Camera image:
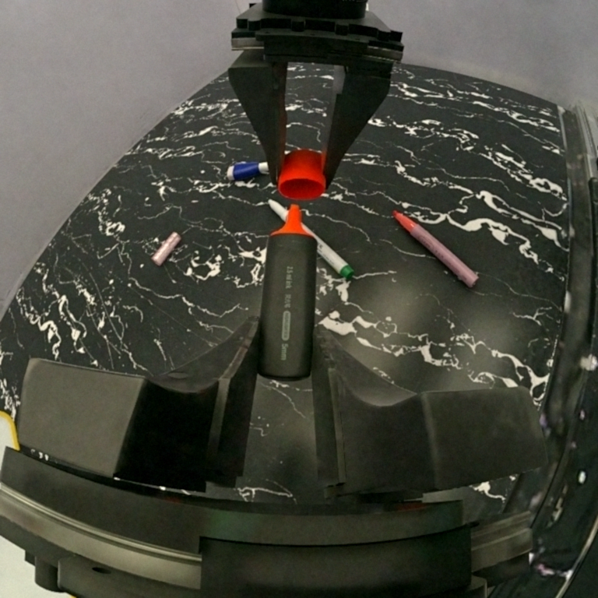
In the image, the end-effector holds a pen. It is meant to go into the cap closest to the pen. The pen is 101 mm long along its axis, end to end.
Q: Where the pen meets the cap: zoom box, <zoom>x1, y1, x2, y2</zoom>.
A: <zoom>240, 150, 350, 260</zoom>
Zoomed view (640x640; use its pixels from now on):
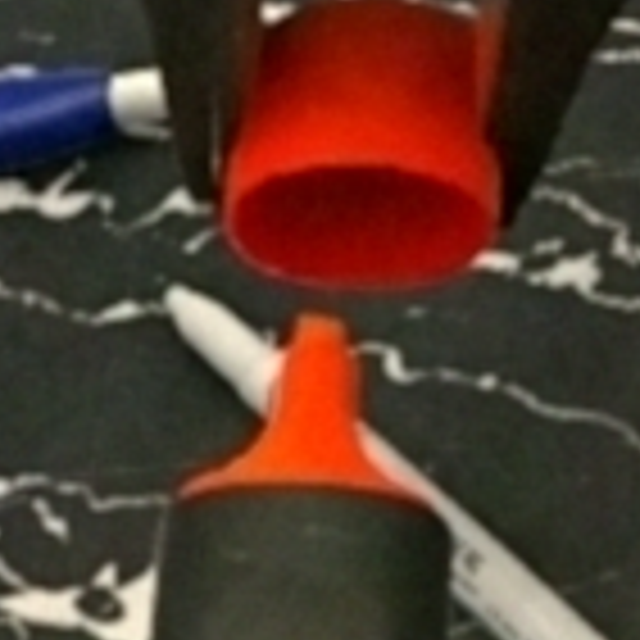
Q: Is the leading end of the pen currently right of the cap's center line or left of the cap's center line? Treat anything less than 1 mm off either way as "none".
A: Left
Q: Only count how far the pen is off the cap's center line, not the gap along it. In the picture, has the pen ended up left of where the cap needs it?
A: Yes
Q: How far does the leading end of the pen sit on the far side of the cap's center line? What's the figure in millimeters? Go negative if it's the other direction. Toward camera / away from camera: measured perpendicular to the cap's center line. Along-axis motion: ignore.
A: 10.1
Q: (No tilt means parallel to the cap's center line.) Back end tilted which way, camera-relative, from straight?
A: Away from the camera.
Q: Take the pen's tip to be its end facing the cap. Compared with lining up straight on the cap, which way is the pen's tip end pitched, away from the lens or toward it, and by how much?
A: Toward the lens, 5°
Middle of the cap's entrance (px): [360, 226]
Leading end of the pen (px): [321, 316]
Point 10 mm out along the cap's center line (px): [356, 293]
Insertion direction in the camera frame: [0.05, -0.87, 0.49]
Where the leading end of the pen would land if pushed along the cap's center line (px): [323, 297]
